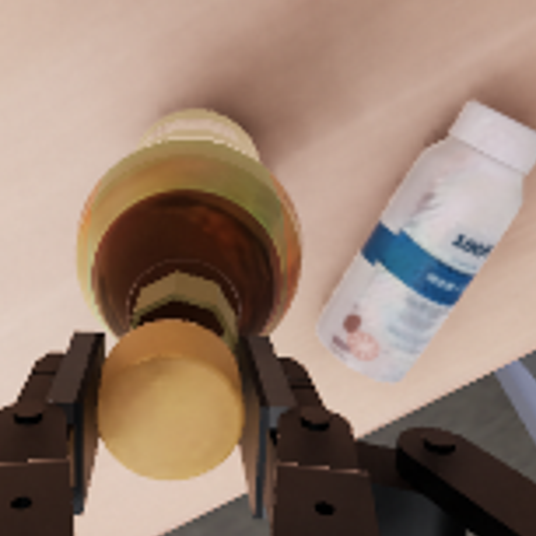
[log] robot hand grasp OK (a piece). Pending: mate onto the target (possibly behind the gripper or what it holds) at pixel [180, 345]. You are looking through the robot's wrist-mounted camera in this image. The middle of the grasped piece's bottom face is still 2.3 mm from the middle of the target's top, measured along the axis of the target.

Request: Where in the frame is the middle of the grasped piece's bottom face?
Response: (170, 380)

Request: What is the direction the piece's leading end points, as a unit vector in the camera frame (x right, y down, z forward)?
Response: [-0.02, -0.30, 0.95]

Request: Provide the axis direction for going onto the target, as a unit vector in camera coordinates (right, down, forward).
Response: [0.04, -0.29, 0.96]

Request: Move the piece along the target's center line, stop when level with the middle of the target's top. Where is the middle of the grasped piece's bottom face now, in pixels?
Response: (170, 374)

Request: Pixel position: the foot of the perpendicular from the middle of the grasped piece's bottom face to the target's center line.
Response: (180, 350)

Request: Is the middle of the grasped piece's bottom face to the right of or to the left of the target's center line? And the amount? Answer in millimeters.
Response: Left, 1.4 mm

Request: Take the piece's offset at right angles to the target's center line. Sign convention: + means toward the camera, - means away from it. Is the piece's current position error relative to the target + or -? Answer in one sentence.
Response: The error is -.

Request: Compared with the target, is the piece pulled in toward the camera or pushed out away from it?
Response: Pushed out

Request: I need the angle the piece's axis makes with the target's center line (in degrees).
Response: 4 deg
